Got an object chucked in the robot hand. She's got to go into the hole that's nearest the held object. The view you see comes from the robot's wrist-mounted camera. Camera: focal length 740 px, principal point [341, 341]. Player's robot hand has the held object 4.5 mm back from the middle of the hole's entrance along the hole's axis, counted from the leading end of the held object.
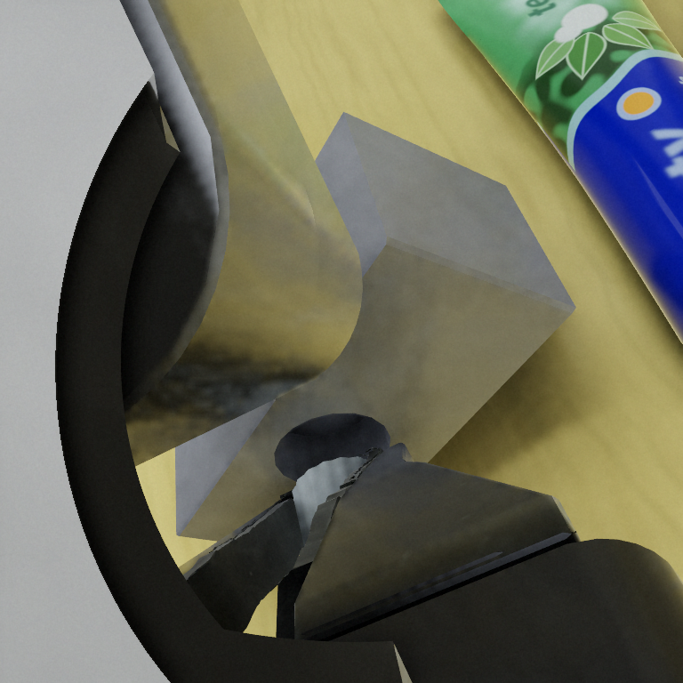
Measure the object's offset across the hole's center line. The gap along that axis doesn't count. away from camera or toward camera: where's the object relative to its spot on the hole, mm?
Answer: away from camera, 4.6 mm

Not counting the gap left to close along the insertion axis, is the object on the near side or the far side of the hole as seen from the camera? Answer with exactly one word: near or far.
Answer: far

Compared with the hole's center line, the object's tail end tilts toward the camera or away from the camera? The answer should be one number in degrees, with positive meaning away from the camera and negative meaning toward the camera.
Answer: -3

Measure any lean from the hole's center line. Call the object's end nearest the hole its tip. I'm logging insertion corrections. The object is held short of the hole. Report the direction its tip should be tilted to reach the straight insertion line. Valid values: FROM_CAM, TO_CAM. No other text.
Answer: TO_CAM
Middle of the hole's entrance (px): [332, 451]
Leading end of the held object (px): [340, 486]
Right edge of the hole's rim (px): [390, 439]
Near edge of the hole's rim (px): [325, 414]
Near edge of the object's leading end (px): [334, 456]
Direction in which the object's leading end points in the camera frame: [-0.17, -0.66, 0.73]
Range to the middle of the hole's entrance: 13.1 cm
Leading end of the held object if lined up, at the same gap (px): [337, 472]
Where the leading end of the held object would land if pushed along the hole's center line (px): [336, 465]
